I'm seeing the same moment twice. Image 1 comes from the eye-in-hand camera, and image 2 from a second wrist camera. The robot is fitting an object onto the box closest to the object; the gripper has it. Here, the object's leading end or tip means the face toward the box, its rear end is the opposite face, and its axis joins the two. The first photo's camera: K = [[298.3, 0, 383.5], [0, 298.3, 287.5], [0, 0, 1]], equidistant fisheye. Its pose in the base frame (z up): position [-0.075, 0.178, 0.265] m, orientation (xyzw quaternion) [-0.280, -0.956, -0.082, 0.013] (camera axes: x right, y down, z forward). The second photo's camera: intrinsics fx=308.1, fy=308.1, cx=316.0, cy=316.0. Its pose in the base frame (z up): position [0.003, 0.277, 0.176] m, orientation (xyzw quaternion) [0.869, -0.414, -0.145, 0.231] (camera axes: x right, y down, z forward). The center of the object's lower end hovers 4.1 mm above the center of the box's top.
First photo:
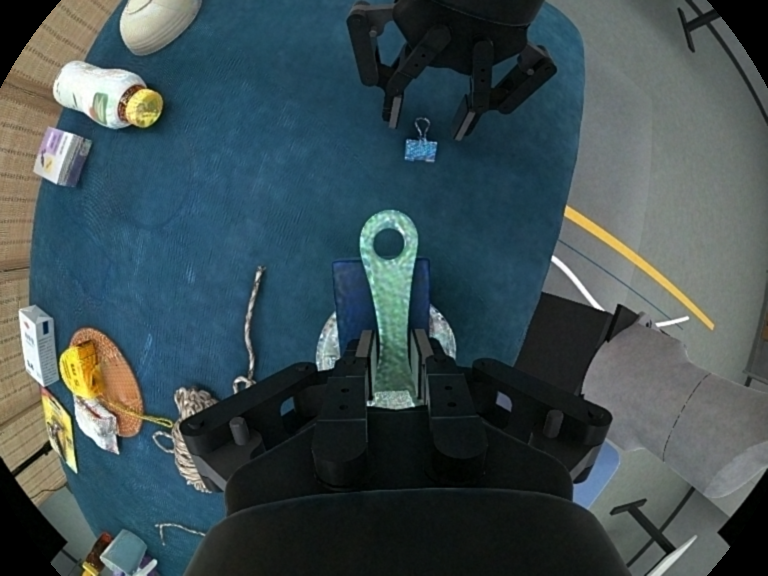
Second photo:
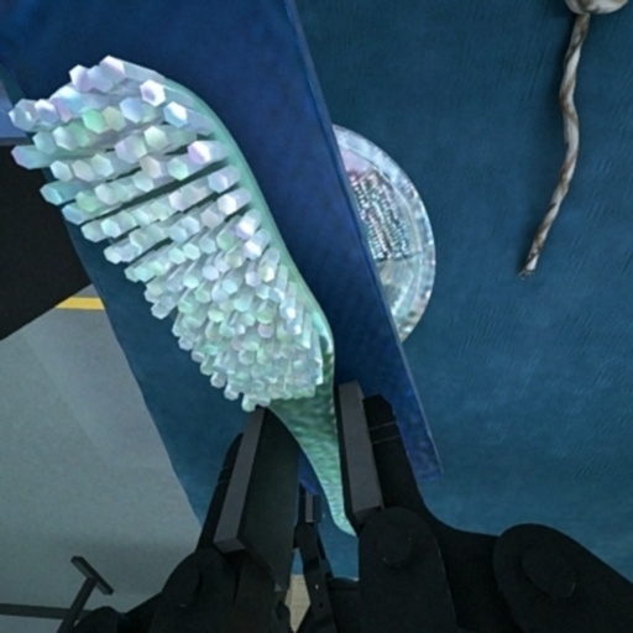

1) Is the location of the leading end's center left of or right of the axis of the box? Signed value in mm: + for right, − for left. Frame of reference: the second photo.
8

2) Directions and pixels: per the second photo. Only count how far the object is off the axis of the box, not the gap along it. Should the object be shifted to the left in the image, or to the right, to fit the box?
It should be shifted to the left.

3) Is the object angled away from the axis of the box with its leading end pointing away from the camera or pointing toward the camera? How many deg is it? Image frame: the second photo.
0 deg

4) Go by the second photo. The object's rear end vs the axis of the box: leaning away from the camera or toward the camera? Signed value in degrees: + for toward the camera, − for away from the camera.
0

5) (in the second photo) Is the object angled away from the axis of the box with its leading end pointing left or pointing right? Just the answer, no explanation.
left

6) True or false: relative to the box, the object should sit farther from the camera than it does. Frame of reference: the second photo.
False
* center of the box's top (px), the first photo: (386, 391)
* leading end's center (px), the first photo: (393, 361)
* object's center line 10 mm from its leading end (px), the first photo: (394, 367)
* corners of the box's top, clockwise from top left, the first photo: (330, 261), (429, 256), (428, 478), (354, 484)
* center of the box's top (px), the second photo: (289, 329)
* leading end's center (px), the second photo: (305, 398)
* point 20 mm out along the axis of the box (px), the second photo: (276, 381)
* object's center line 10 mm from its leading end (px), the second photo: (303, 427)
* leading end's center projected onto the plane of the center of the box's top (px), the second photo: (307, 388)
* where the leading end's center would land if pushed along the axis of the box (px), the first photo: (392, 358)

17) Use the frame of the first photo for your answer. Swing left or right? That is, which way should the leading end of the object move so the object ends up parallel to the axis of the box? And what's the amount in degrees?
1 deg left
